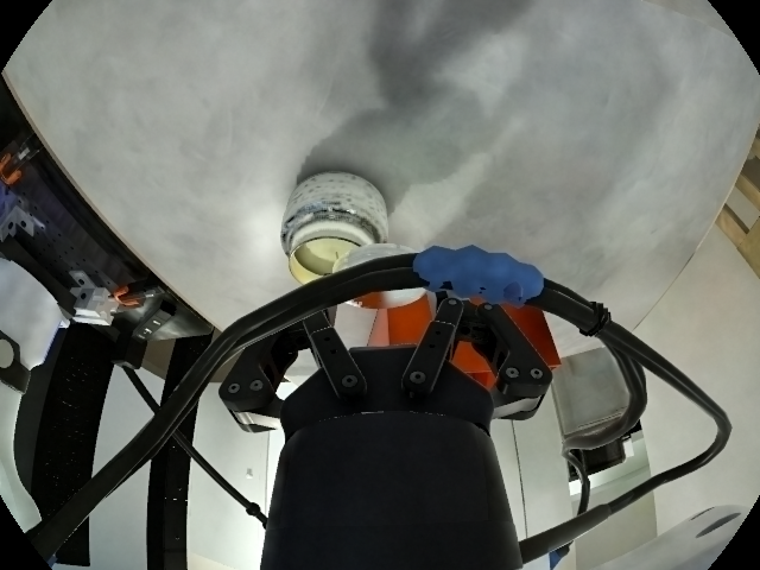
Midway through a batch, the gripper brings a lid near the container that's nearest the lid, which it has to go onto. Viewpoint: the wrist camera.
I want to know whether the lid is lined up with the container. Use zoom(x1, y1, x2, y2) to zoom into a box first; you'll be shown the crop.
zoom(290, 80, 580, 370)
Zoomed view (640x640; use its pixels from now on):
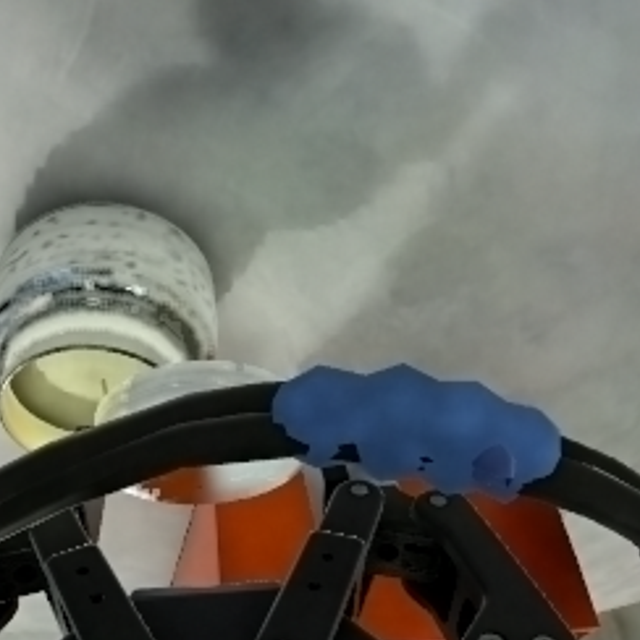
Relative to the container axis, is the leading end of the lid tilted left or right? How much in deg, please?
Left, 1°
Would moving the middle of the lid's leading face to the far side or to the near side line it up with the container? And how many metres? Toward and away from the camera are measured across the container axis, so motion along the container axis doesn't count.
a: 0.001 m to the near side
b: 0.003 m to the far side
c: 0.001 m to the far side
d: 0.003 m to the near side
b
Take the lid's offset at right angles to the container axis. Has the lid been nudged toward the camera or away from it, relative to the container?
Toward it
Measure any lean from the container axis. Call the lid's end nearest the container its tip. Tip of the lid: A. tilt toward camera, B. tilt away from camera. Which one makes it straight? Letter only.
B
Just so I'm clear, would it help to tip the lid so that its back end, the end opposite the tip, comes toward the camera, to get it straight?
Yes
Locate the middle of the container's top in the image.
(91, 415)
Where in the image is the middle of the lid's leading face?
(200, 422)
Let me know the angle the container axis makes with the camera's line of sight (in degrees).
50°
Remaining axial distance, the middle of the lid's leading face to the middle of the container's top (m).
0.005 m
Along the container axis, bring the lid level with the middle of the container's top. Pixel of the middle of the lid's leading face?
(200, 410)
